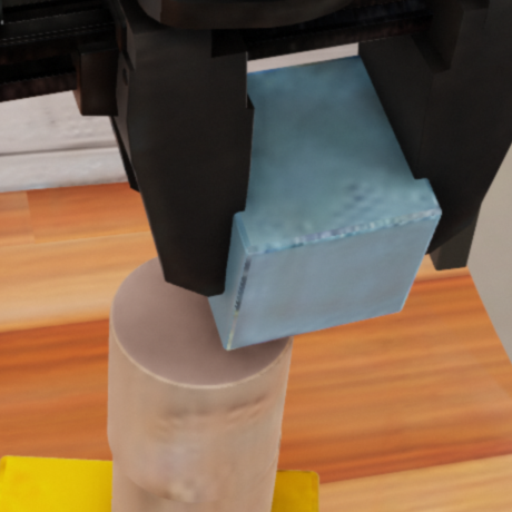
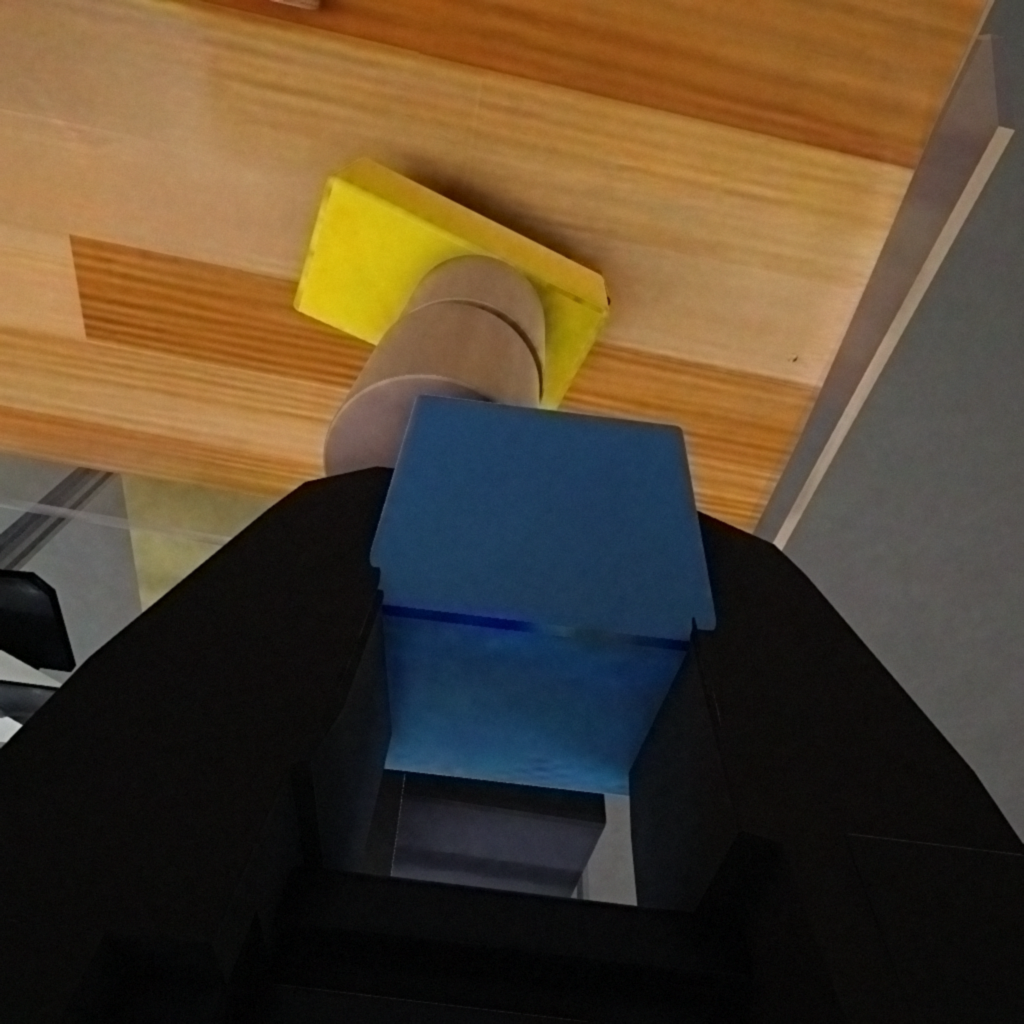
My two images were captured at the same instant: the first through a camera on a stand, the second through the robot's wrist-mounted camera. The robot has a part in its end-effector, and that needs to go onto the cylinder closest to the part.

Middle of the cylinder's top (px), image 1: (203, 313)
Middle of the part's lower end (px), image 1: (286, 251)
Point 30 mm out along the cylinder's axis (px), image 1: (214, 175)
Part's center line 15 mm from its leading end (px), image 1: (299, 198)
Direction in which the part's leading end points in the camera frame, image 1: [-0.15, 0.59, 0.80]
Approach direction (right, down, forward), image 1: [-0.10, 0.73, 0.67]
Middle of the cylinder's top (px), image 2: (429, 477)
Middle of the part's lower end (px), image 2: (533, 505)
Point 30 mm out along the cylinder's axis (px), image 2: (385, 634)
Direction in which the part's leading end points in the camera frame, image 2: [0.08, -0.71, 0.70]
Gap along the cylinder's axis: 8.0 mm
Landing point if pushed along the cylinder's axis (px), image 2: (534, 472)
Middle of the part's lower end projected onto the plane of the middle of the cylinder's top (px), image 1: (281, 285)
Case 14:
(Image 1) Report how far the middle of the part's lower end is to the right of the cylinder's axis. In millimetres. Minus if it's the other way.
11.9
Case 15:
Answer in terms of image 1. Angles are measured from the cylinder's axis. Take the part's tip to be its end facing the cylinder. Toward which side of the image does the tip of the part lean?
Left
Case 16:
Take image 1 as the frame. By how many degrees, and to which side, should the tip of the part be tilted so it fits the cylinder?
3.2° to the right
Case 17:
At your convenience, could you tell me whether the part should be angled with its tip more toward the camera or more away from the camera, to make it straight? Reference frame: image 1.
Toward
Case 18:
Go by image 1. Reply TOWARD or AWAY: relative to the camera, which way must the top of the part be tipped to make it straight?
AWAY
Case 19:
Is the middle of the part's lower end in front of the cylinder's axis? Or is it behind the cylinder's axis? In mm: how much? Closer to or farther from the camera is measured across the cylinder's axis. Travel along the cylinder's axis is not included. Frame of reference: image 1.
7.6 mm behind
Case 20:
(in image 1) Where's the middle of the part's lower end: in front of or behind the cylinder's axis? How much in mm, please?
7.6 mm behind
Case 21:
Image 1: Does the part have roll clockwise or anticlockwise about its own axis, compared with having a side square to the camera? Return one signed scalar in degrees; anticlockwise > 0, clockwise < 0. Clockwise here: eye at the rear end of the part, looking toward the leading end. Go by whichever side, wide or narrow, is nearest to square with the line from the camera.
29.1
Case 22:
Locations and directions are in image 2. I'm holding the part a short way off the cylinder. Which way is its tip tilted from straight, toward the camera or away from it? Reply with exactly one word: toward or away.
toward
